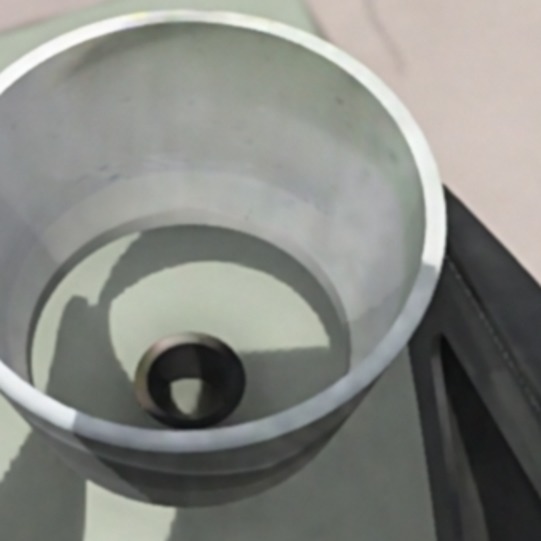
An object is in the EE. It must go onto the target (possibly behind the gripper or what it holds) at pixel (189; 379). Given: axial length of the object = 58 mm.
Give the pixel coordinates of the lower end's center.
[188, 353]
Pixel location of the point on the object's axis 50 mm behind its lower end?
[184, 231]
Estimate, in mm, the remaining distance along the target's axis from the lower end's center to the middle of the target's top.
Unclear when looking along the axis: roughly 0 to 15 mm. A look from the side would help.
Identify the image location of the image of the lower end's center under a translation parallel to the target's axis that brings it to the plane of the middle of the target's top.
[188, 358]
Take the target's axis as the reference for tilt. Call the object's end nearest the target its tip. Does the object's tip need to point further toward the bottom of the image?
No
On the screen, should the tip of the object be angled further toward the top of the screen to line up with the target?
Yes
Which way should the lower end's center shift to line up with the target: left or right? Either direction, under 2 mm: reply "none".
none
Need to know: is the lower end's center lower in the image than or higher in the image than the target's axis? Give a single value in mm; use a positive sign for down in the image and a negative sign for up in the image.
-3.9
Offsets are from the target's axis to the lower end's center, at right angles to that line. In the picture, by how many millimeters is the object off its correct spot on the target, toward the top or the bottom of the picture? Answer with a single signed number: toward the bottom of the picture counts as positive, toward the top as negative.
-3.9 mm
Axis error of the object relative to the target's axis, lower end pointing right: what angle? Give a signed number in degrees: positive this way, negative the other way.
0
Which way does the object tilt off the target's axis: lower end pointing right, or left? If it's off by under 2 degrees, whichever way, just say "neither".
neither
